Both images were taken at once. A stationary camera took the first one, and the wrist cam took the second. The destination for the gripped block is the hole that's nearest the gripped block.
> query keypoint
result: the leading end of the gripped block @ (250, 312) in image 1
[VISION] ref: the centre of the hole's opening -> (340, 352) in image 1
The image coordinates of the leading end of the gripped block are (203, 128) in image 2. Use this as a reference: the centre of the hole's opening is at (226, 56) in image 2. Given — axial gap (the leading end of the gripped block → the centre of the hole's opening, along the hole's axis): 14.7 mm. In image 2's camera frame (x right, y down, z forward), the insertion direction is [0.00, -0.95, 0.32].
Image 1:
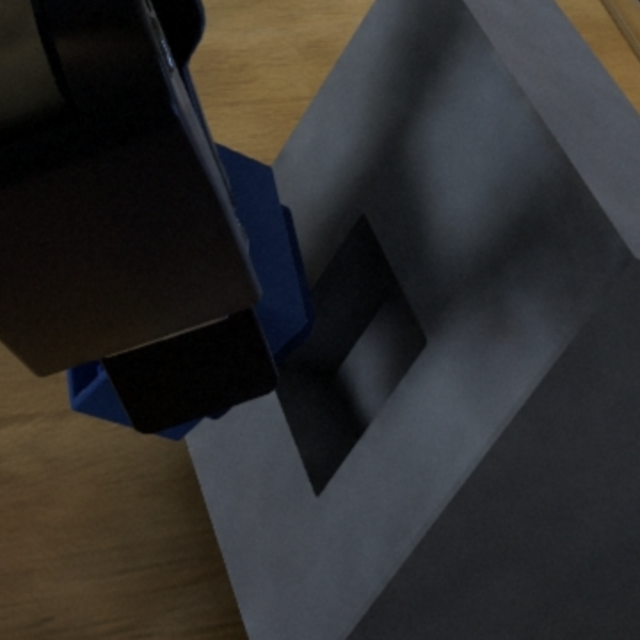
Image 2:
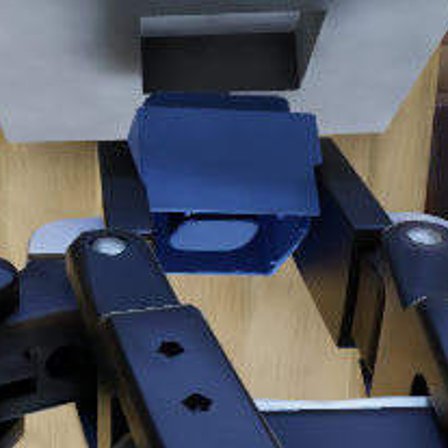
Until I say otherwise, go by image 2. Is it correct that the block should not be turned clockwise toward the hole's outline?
Yes

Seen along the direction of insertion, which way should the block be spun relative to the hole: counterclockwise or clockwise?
It should be spun counterclockwise.

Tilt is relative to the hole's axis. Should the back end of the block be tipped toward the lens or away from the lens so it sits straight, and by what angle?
Away from the lens, 6°

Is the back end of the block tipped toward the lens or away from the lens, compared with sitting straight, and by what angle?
Toward the lens, 6°

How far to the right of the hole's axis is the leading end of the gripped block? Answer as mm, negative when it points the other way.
-5

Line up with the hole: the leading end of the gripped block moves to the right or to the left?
right

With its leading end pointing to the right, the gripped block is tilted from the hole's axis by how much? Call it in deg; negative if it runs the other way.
-2
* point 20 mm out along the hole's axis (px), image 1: (230, 322)
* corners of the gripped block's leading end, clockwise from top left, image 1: (188, 297), (289, 197), (320, 329), (211, 428)
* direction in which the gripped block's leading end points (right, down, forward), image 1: [0.70, 0.29, 0.65]
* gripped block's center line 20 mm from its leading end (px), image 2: (212, 226)
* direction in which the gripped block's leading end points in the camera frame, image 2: [-0.02, -0.91, 0.42]
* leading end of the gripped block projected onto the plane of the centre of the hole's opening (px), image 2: (200, 58)
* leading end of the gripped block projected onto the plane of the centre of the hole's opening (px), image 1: (330, 334)
